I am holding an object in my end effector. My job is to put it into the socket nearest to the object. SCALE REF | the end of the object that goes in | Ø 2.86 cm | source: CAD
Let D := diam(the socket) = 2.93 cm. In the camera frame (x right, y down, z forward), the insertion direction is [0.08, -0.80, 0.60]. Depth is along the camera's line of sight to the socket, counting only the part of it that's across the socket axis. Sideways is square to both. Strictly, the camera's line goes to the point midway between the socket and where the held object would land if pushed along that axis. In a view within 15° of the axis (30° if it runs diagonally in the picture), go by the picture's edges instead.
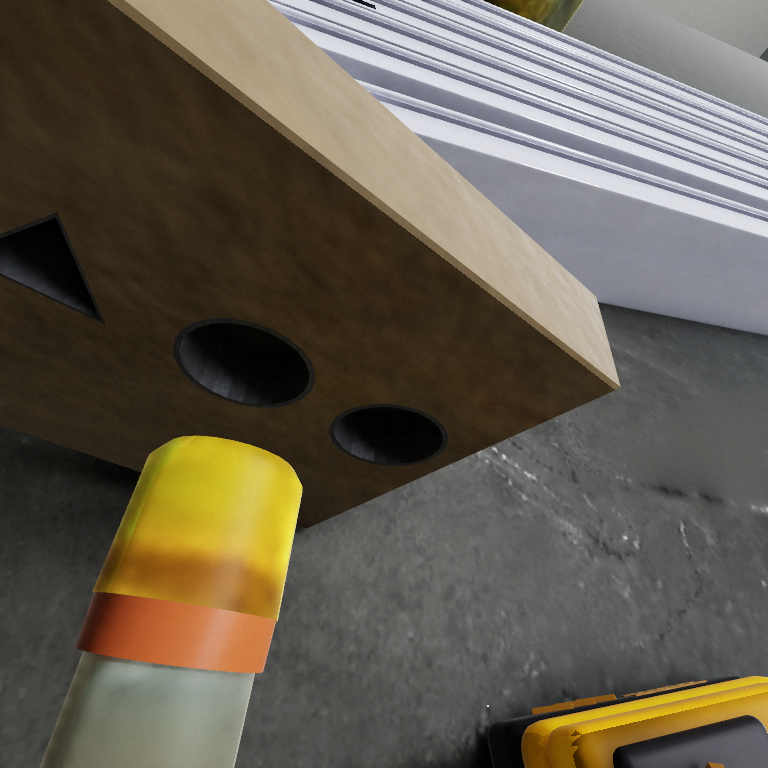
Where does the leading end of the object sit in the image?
[232, 461]
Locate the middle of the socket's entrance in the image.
[245, 368]
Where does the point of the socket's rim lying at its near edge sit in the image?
[257, 328]
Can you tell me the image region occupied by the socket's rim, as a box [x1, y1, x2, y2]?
[179, 323, 309, 404]
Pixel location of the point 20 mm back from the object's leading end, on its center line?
[199, 572]
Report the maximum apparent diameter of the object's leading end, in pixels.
142
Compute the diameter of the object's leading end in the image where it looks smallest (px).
41
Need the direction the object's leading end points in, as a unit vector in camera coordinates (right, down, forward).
[0.13, -0.87, 0.48]
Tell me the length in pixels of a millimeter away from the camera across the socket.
2.5
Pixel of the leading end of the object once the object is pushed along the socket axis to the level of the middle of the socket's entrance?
[263, 355]
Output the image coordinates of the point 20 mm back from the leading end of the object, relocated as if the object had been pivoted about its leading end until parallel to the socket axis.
[200, 569]
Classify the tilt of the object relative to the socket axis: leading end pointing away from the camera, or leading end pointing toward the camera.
toward
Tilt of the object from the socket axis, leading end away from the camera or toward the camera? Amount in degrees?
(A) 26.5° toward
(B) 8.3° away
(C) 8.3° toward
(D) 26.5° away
C
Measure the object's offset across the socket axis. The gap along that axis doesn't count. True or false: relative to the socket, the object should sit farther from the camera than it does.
True
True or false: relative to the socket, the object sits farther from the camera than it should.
False
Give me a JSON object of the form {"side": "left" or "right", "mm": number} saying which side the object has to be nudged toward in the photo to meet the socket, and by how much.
{"side": "left", "mm": 2.9}
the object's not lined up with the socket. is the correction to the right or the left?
to the left
